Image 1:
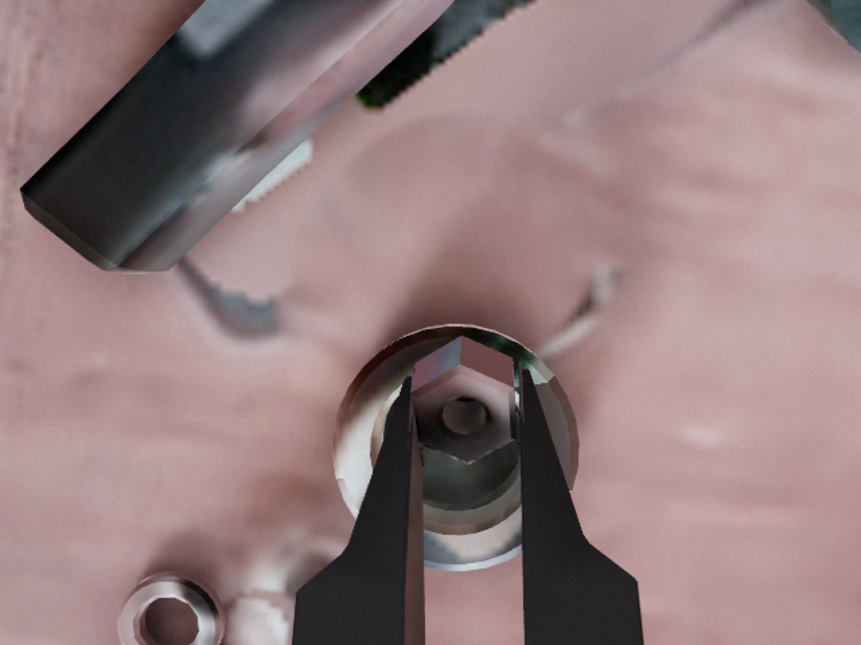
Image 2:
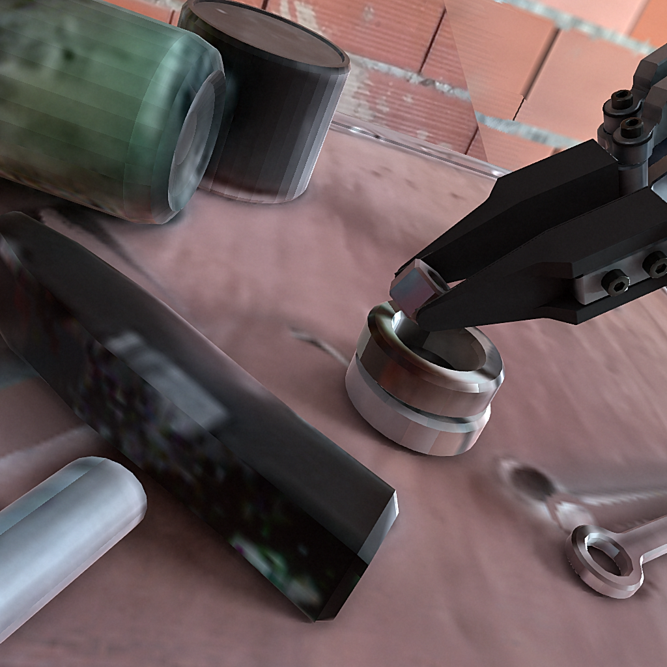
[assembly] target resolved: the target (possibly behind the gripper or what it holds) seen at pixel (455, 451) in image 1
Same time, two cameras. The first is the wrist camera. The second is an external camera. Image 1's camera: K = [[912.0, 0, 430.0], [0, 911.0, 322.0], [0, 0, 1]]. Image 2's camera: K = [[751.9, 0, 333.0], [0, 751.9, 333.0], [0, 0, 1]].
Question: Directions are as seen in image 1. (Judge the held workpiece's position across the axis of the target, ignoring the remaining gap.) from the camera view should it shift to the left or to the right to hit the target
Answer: to the left
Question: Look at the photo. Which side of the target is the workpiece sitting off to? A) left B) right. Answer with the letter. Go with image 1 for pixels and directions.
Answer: B
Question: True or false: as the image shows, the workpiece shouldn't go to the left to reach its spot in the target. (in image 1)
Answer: False
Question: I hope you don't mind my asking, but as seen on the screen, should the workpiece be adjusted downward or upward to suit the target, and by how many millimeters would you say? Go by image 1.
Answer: Downward, 11.2 mm
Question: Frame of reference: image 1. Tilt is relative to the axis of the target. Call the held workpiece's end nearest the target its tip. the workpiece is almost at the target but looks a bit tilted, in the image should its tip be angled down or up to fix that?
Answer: its tip should be angled down.
